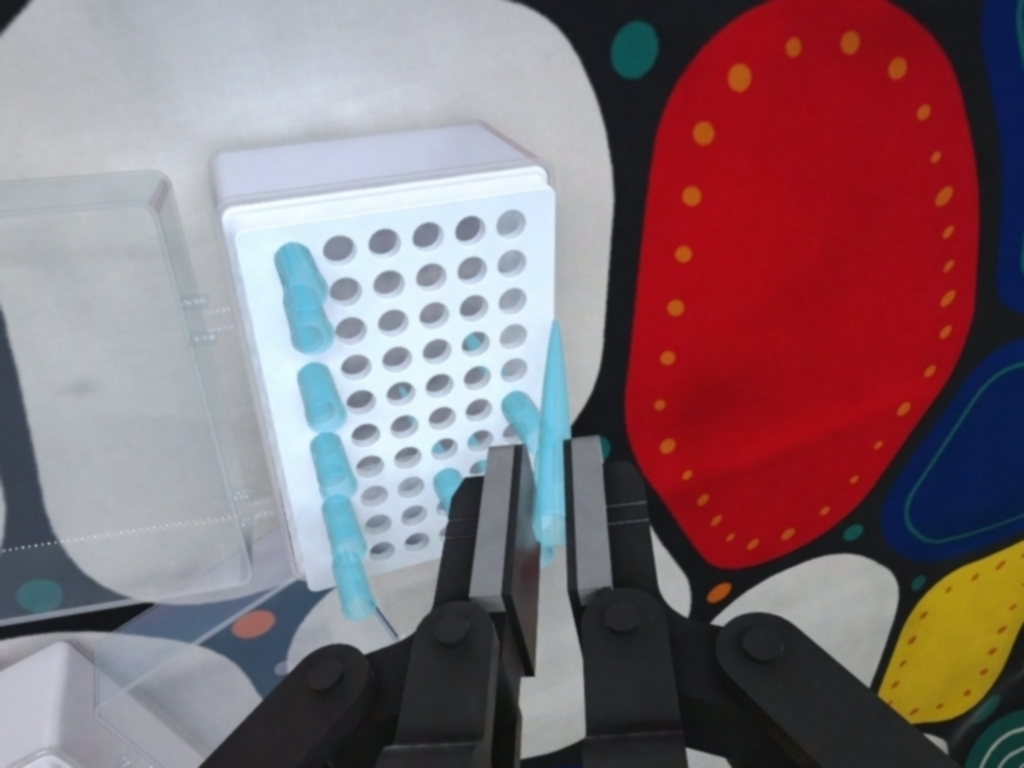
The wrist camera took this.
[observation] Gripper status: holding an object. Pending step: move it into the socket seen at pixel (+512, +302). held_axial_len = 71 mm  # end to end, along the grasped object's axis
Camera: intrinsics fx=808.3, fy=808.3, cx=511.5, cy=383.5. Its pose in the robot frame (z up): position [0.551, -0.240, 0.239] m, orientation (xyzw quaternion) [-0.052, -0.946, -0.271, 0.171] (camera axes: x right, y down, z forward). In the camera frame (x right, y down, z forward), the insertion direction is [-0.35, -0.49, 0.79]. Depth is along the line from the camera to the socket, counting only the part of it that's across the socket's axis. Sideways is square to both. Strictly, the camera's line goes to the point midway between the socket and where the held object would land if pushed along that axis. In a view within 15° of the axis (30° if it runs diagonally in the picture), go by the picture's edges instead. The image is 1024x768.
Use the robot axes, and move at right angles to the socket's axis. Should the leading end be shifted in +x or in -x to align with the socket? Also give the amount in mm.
+x, 8.2 mm
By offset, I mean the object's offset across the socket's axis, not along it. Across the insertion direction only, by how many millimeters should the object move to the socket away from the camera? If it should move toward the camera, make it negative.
-6.9 mm
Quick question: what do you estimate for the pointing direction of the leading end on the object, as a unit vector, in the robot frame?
[-0.39, -0.10, -0.91]
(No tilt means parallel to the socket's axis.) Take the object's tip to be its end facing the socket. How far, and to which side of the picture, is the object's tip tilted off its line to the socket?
22° to the right
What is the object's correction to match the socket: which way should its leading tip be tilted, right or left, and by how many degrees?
Left, 22 degrees
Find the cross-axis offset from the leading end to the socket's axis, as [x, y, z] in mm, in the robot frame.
[8.2, -2.6, 0.0]
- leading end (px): (555, 321)
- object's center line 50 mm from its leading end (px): (554, 453)
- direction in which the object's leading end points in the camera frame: [0.05, -0.61, 0.79]
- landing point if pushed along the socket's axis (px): (541, 305)
